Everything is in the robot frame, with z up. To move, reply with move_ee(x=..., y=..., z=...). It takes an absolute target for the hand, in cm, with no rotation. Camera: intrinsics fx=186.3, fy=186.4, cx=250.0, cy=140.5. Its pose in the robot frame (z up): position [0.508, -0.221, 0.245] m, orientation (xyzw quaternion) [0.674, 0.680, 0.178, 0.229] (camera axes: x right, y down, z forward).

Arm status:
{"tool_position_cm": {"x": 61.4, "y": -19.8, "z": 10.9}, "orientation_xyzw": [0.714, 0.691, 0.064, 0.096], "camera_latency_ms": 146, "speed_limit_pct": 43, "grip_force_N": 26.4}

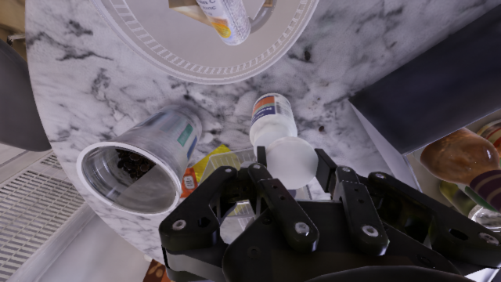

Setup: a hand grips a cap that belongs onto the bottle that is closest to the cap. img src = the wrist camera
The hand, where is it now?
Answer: {"x": 61.4, "y": -19.8, "z": 10.9}

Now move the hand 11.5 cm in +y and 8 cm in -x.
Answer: move_ee(x=53.4, y=-8.3, z=10.9)

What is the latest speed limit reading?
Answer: 43%

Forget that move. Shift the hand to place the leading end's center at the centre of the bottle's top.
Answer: move_ee(x=61.7, y=-21.0, z=8.8)
